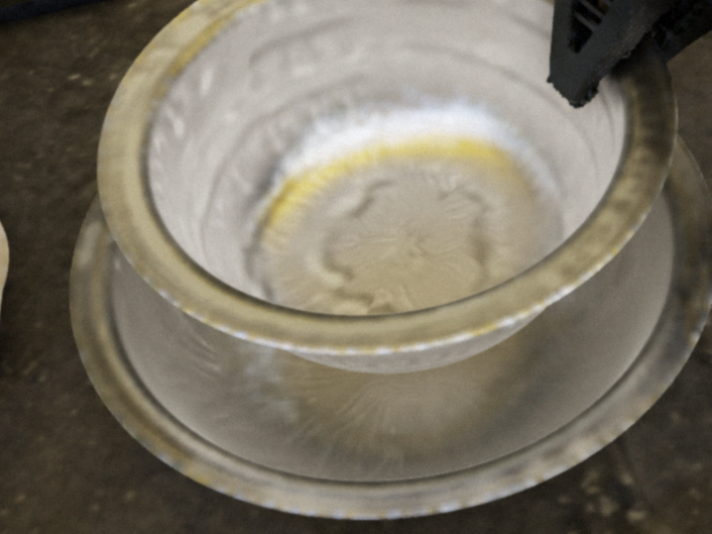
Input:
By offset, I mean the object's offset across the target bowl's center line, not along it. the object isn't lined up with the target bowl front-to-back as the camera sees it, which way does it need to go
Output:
back, away from the camera

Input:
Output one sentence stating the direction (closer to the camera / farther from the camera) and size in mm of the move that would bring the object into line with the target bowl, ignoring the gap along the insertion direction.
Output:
Move it 13.8 mm farther from the camera.

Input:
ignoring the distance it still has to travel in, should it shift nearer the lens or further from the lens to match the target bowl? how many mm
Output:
further from the lens, 13.8 mm

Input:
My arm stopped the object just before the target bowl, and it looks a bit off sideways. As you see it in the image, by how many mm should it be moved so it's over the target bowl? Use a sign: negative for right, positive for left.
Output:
+5.9 mm

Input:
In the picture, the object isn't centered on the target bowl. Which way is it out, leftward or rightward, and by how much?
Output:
Rightward, 5.9 mm
